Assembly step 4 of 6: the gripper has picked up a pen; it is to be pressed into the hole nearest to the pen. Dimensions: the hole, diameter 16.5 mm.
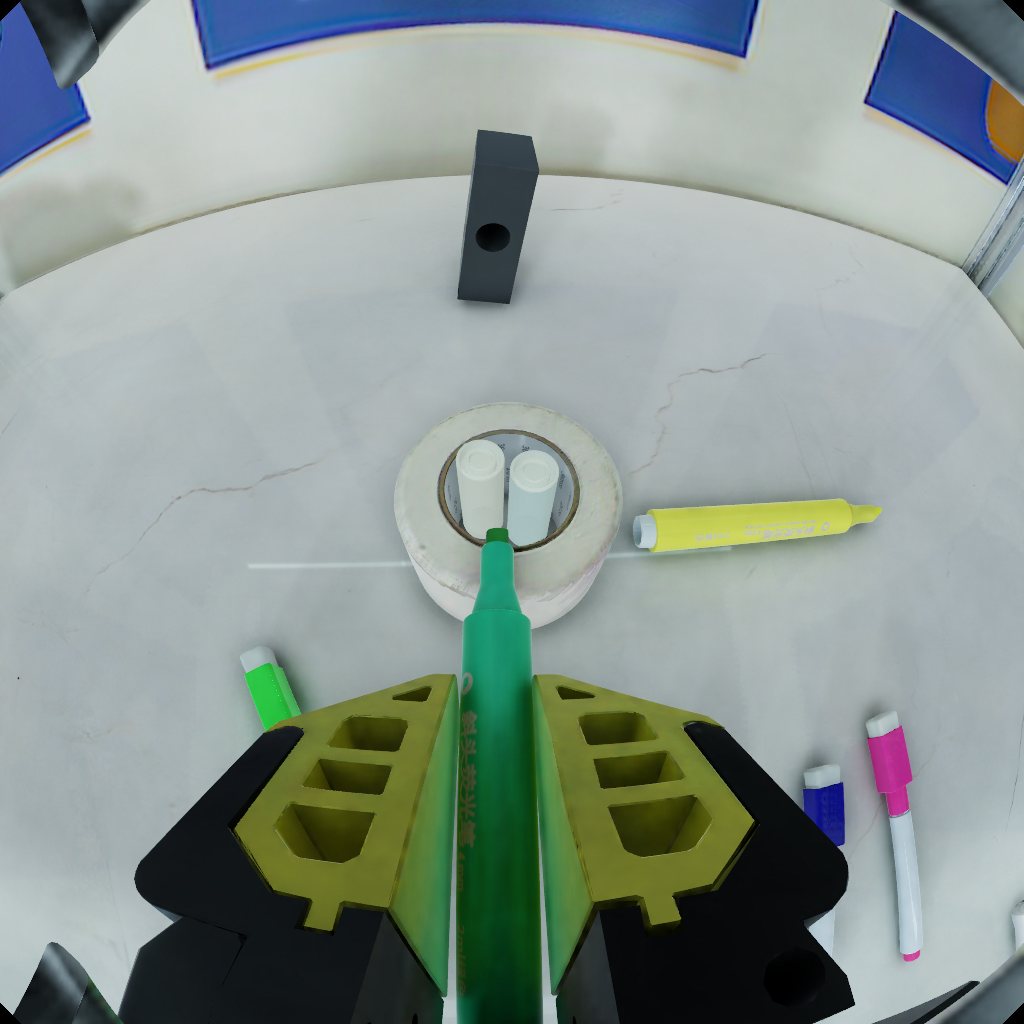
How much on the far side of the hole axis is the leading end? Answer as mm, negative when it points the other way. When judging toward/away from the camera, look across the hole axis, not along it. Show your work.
Leading end at (497, 528), hole at (492, 237)
Gap along the axis ≈ 157.1 mm
Pushed straight in, it lands at (492, 217)
Its miss has a component of 19.7 px closer to the camera
Scale that way ≈ 1.78 px/mm
Offset = 19.7 / 1.78 = 11.1 mm
Final answer: -11.1

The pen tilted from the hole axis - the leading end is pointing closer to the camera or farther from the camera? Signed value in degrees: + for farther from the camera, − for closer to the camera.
+10

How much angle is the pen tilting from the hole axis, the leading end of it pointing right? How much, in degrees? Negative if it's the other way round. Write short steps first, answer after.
Leading end at (497, 528)
50 mm back along its center line: (497, 728)
If it were straight, that would be at (503, 733)
The difference has a component of 5.4 px left
At about 4.78 px/mm, that's 5.4 / 4.78 = 1.1 mm
Its rear end leans asin(1.1 / 50) = 1° that way, so its leading end points right
Final answer: +1
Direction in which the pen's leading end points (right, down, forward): [-0.01, -0.79, 0.62]
